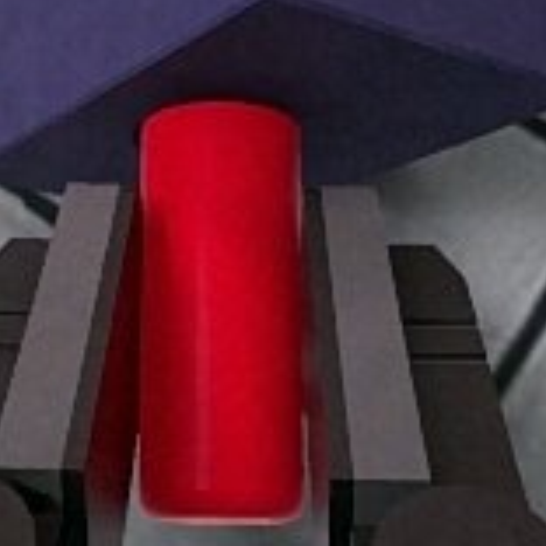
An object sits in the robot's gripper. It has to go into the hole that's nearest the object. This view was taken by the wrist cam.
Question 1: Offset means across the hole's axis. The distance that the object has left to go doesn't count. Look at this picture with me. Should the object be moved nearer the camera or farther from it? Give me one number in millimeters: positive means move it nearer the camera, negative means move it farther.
-7 mm

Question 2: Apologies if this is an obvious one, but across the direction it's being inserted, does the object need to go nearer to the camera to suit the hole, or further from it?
further
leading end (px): (220, 128)
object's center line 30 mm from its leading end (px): (220, 440)
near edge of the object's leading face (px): (220, 100)
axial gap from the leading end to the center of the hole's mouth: 1 mm
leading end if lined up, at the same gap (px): (218, 150)
